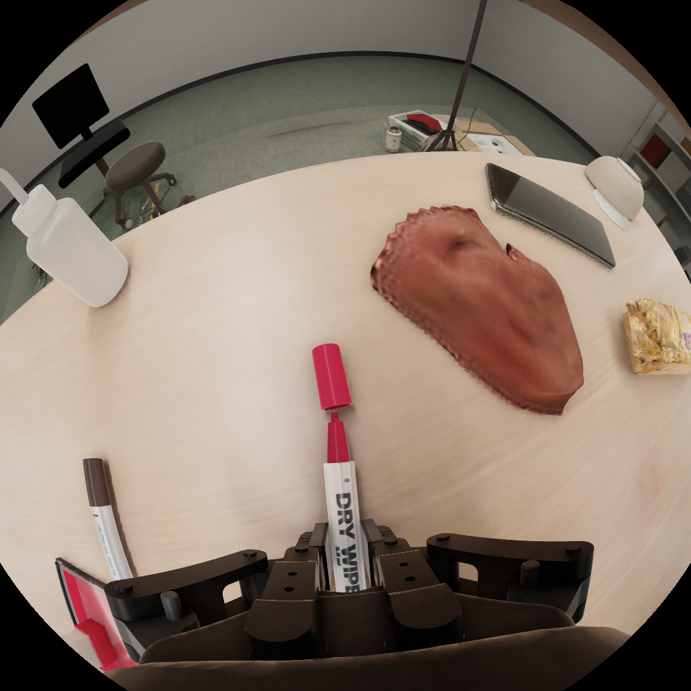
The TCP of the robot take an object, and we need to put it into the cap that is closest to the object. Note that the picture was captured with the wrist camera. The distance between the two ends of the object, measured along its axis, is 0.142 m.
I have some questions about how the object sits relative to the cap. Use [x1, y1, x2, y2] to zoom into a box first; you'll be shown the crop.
[280, 360, 380, 460]
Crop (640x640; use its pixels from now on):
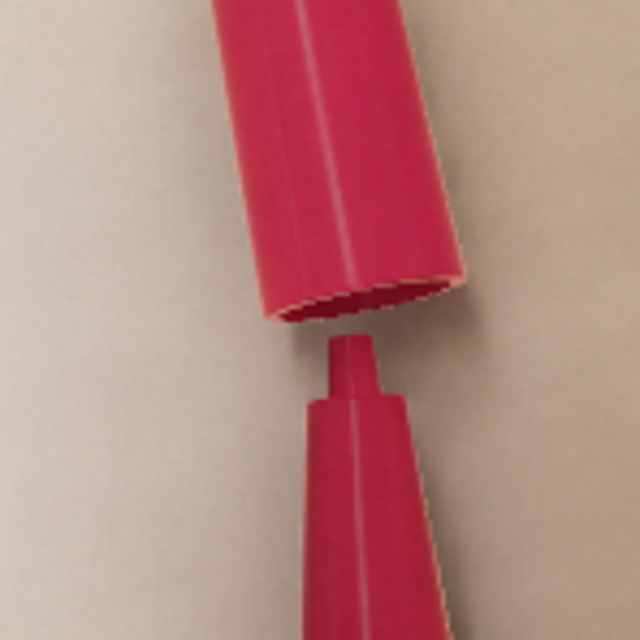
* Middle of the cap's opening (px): (365, 300)
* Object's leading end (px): (350, 337)
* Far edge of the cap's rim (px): (367, 310)
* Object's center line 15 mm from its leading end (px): (365, 521)
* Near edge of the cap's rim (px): (363, 290)
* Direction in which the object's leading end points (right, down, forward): [-0.09, -0.93, 0.37]
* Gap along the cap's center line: 2.6 mm
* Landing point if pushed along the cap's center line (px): (343, 305)
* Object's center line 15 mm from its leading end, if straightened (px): (388, 518)
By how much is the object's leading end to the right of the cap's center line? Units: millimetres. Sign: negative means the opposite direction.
-1.8
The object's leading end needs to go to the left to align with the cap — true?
No
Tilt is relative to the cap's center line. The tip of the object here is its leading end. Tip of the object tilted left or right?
Right
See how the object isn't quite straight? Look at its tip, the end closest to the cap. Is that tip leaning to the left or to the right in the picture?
Right
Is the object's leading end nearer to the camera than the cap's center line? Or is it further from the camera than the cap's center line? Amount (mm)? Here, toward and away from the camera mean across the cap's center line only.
Can't tell exactly from this view: somewhere between 4.0 mm nearer and 9.0 mm further. I'd look again from closer, or from another side.
